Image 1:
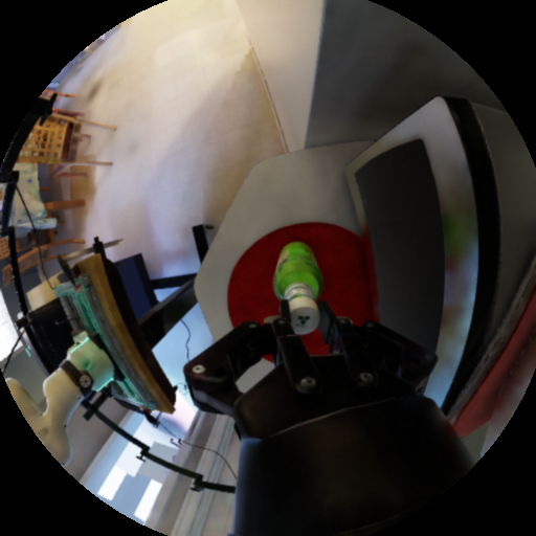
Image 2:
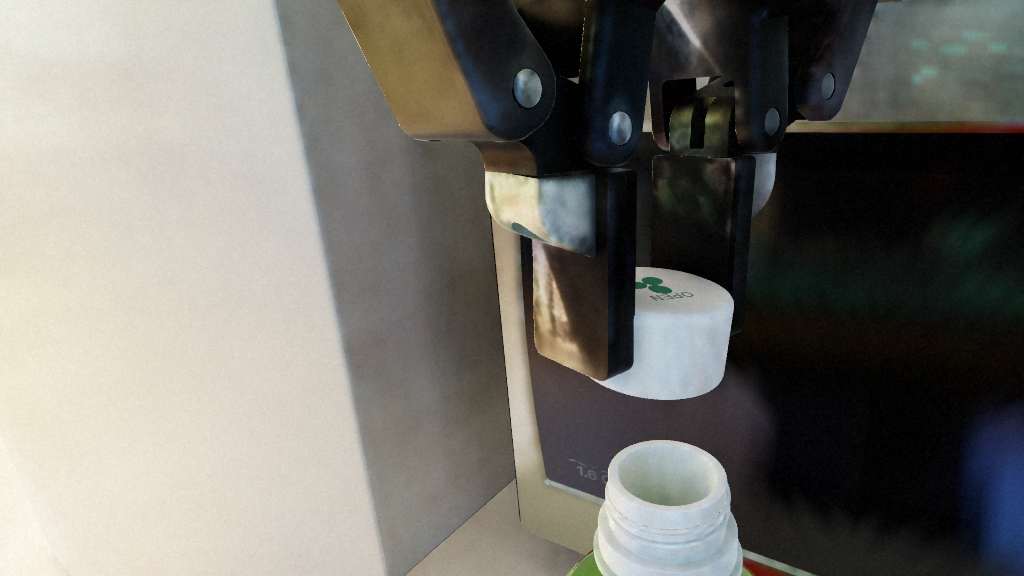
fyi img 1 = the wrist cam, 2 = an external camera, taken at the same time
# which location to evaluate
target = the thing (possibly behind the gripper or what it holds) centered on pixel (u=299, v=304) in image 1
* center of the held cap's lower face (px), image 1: [301, 310]
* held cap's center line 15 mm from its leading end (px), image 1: [303, 319]
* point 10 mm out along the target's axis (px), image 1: [299, 308]
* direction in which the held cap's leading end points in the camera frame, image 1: [0.02, -0.34, 0.94]
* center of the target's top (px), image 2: [666, 472]
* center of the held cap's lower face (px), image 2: [648, 366]
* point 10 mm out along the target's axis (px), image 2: [666, 433]
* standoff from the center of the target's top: 23.5 mm
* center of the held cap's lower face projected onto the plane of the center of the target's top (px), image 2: [648, 460]
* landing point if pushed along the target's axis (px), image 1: [300, 299]
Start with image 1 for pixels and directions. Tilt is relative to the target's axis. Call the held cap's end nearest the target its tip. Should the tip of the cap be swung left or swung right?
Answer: It should be swung right.
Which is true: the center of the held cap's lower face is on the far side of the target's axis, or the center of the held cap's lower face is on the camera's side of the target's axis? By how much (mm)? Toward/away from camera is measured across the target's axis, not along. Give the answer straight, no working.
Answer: camera's side, 5.4 mm
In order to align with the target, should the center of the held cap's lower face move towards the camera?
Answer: no
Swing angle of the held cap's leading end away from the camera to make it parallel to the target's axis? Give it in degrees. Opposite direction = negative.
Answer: +4
